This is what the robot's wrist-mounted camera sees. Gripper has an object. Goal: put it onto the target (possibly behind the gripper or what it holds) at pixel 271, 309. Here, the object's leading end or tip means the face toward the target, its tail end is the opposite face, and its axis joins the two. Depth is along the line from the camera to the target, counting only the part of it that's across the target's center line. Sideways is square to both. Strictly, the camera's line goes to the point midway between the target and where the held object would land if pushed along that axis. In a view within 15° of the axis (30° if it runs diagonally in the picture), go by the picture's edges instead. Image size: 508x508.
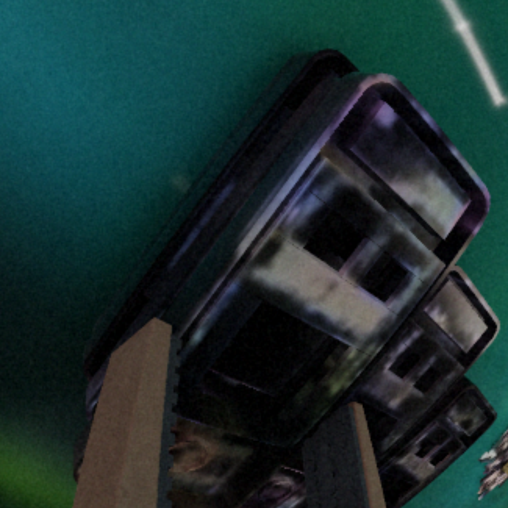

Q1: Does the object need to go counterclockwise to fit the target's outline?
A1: No
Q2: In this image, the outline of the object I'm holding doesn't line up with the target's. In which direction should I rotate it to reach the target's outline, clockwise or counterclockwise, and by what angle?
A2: Clockwise, 2°.
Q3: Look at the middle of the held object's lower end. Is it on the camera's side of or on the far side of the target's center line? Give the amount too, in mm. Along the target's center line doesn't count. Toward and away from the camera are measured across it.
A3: camera's side, 3.7 mm
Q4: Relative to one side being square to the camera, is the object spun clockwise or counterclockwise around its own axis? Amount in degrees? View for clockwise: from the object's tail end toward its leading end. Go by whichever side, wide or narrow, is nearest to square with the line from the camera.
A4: counterclockwise, 26°
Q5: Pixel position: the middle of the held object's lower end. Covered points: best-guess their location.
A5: [269, 330]
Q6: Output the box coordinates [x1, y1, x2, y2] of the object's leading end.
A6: [66, 59, 467, 491]
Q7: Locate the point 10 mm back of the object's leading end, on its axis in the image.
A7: [283, 353]
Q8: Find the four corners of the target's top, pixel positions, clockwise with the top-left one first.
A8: [350, 65], [455, 188], [216, 467], [75, 420]
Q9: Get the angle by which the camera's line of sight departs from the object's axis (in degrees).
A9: 40°
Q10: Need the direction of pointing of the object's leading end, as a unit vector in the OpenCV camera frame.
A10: [-0.34, -0.33, 0.88]
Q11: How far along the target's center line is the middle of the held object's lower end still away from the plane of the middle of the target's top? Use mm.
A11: 12.3 mm
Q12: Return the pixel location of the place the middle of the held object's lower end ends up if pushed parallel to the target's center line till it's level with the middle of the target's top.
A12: [255, 307]
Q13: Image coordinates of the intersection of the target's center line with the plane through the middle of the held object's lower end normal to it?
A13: [287, 332]
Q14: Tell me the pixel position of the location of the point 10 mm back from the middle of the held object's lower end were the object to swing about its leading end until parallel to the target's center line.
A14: [283, 353]
